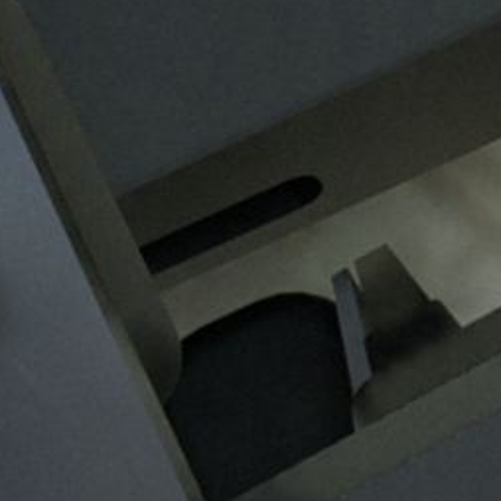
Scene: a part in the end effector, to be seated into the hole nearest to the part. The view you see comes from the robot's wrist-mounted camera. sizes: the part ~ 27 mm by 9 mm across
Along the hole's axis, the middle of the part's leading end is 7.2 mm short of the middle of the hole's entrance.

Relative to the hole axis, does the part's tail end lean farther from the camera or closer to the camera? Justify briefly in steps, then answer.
If it were straight, the part would be seen about 73° from end-on
It's seen about 78° from end-on
Its tail end leans 78 - 73 = 5° farther from the camera, so its leading end points closer to the camera
Answer: Farther
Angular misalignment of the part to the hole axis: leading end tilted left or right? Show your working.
Leading end at (231, 313)
10 mm back along its center line: (267, 396)
If it were straight, that would be at (263, 396)
The difference has a component of 3.7 px right
At about 9.08 px/mm, that's 3.7 / 9.08 = 0.4 mm
Its tail end leans asin(0.4 / 10) = 2° that way, so its leading end points left
Answer: Left
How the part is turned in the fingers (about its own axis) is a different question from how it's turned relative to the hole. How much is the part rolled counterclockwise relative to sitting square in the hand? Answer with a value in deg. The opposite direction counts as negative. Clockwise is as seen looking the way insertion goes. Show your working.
Across its leading end, its midline runs from (162, 346) to (301, 281)
Square in the fingers, that would run from (164, 347) to (300, 280)
So it's rolled about 5° clockwise
Answer: -5
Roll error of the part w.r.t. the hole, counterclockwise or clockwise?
Clockwise
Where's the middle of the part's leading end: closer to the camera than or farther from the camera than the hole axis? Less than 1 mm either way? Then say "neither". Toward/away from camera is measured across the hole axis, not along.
Farther
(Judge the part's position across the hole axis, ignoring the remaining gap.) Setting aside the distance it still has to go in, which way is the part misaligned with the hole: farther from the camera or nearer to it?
Farther
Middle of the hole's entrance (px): (207, 234)
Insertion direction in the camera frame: [-0.35, -0.82, 0.45]
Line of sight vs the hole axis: 69°
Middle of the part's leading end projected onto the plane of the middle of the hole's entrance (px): (210, 257)
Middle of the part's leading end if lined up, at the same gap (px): (229, 292)
